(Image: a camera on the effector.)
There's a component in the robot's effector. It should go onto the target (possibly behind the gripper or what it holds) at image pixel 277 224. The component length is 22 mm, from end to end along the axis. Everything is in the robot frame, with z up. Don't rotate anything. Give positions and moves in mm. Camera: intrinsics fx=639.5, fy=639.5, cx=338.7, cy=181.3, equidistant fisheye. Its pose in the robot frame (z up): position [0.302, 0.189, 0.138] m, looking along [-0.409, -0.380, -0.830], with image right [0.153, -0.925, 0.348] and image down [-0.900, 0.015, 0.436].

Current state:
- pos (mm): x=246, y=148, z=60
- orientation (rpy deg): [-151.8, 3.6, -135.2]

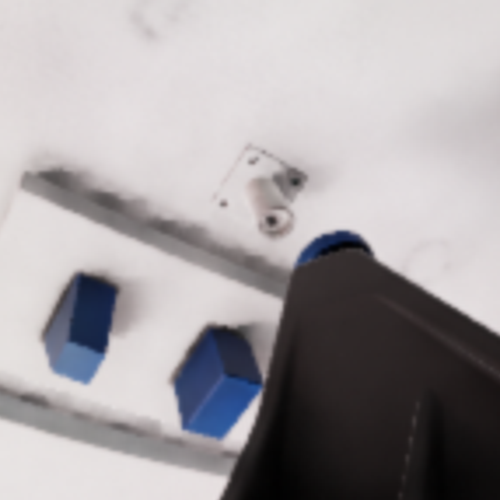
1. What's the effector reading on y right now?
148 mm

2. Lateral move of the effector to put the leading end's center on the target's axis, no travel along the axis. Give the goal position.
x=238, y=149, z=60
